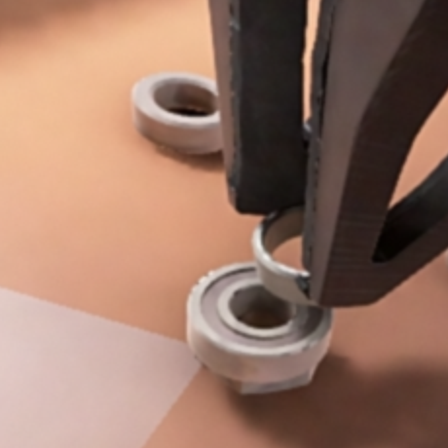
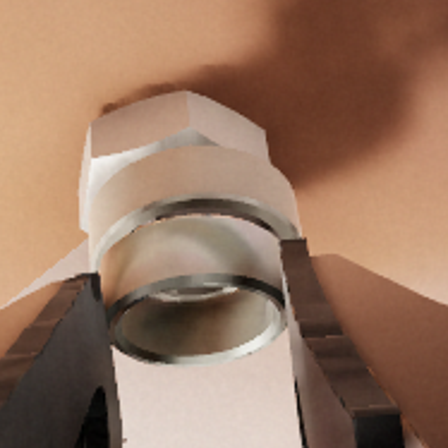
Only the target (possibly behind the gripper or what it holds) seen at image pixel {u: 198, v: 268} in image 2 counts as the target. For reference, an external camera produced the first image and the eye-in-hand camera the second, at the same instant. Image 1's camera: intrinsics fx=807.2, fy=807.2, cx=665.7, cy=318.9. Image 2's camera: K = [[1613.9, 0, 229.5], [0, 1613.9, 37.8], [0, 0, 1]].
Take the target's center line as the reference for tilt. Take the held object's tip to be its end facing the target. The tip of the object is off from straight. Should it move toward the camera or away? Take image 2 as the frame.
away

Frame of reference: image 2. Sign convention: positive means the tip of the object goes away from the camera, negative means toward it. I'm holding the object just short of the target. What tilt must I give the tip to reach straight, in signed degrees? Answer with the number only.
9

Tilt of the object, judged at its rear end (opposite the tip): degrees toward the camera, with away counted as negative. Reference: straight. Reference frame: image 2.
-9°

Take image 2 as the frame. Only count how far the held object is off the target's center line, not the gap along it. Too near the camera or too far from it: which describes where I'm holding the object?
Too near the camera.

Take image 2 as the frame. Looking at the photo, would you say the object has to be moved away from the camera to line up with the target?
Yes
